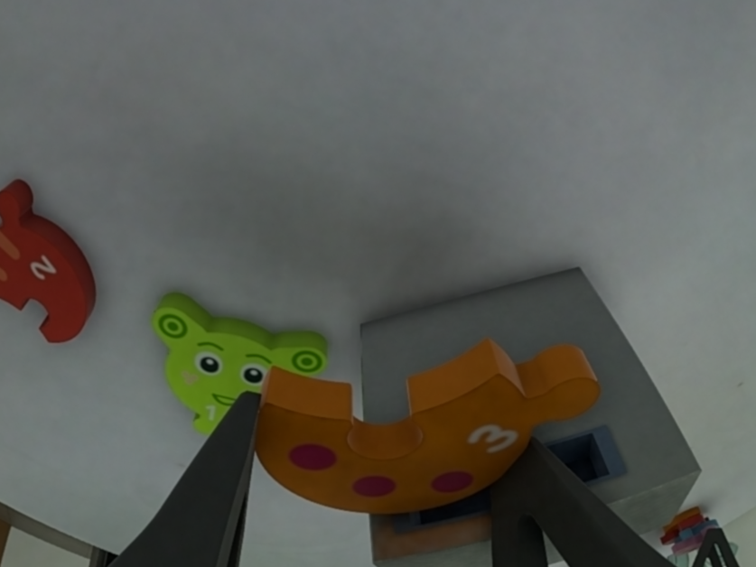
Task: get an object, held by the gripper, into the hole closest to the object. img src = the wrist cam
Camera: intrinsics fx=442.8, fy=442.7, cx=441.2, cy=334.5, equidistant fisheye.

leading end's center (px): (428, 492)
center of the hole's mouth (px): (505, 480)
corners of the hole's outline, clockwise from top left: (405, 482), (592, 432), (609, 474), (411, 526)
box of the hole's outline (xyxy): [405, 432, 609, 526]
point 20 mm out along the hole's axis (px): (495, 434)
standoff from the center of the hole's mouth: 2 mm
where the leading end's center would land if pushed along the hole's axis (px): (430, 496)
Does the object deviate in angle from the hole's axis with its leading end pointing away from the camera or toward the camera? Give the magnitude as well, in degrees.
toward, 1°
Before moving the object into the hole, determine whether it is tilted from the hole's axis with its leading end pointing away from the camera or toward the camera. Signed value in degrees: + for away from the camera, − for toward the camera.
-1
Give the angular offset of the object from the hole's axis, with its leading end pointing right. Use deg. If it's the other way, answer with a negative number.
1
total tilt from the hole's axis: 2°
